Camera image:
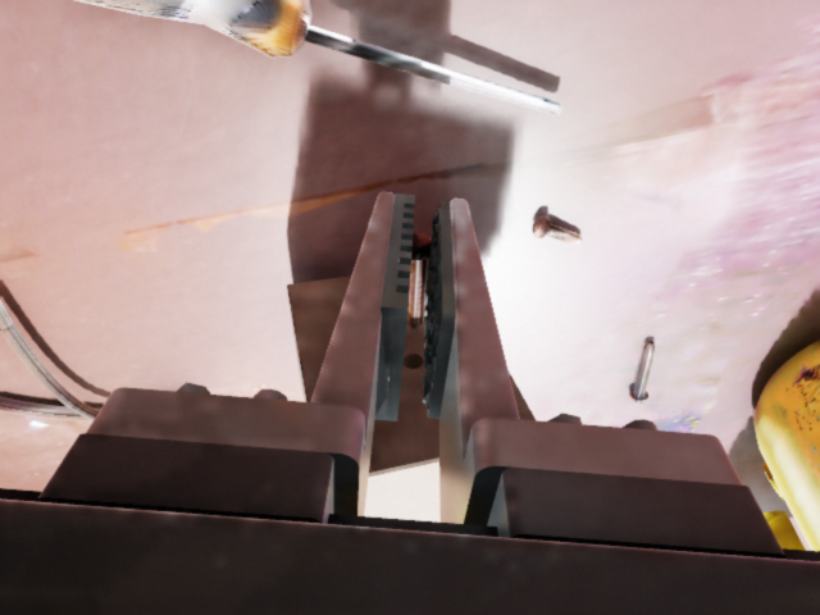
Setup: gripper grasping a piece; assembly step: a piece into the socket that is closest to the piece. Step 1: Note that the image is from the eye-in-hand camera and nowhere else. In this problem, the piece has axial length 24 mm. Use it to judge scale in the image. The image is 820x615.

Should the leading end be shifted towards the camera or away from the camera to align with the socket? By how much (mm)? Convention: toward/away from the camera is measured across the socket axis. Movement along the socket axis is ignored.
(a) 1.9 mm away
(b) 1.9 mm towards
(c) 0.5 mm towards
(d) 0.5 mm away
a
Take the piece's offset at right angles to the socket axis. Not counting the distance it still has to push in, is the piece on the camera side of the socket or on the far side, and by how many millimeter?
On the camera side, 1.9 mm.
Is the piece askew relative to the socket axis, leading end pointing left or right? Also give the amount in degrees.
0°
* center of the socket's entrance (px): (413, 361)
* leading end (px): (414, 326)
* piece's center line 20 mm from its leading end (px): (417, 255)
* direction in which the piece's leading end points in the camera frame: [-0.02, 0.76, 0.65]
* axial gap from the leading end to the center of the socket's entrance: 13.3 mm
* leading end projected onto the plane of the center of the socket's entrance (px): (412, 366)
